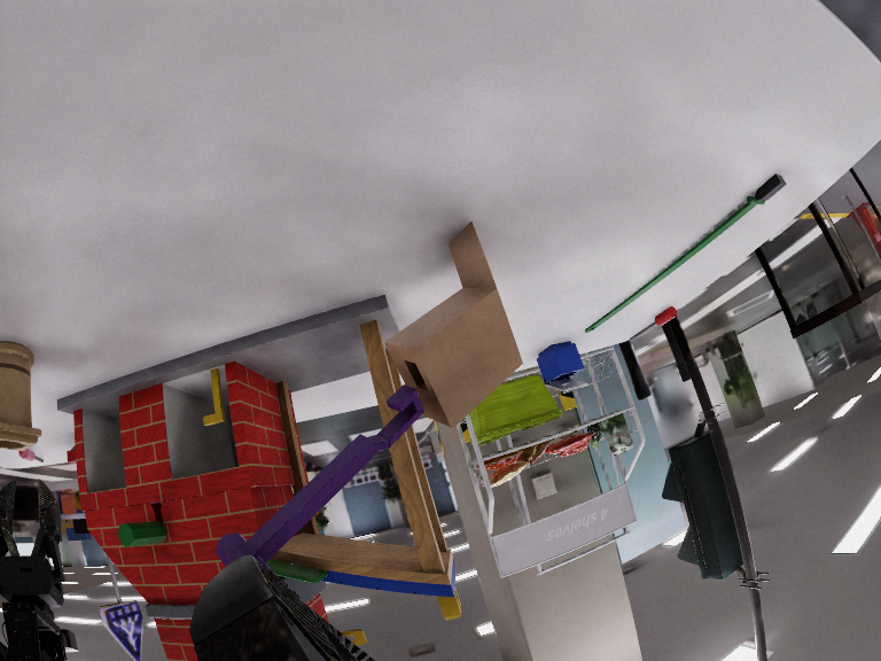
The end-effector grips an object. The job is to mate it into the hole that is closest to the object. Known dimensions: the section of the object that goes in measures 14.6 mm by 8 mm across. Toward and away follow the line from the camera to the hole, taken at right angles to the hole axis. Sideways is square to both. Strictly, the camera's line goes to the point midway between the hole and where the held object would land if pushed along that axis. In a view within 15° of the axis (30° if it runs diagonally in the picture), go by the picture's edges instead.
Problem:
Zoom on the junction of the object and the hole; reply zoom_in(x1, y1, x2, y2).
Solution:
zoom_in(330, 310, 500, 480)
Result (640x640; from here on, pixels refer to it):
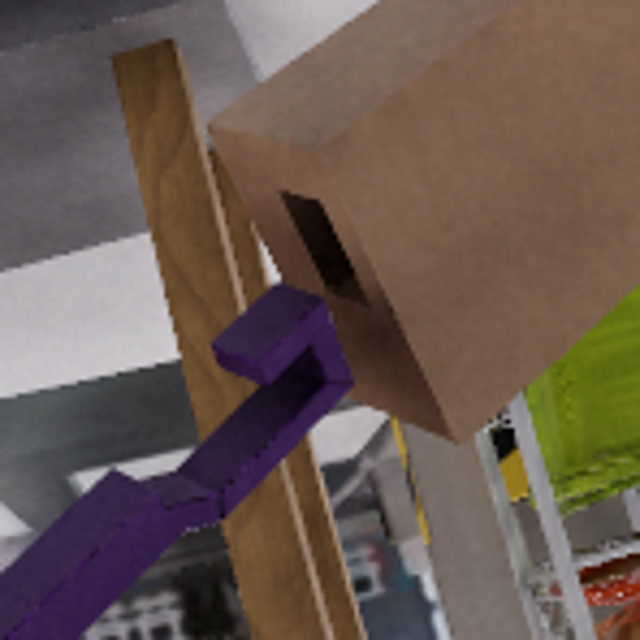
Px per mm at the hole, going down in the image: 8.2
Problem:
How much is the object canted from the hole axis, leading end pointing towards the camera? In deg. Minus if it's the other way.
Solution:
-6
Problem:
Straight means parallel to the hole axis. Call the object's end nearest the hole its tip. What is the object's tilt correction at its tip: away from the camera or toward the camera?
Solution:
The tip needs 6° toward the camera.
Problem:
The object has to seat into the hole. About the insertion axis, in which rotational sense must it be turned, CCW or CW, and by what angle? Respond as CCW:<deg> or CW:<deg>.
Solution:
CCW:11
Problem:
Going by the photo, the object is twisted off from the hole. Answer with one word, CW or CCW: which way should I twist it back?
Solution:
CCW
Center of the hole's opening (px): (324, 248)
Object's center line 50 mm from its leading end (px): (25, 619)
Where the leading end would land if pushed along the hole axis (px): (358, 299)
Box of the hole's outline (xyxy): [277, 189, 372, 308]
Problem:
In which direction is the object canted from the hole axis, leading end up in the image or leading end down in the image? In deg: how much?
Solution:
Up, 5°
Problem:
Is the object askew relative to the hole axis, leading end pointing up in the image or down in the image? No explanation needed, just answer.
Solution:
Up
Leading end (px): (317, 332)
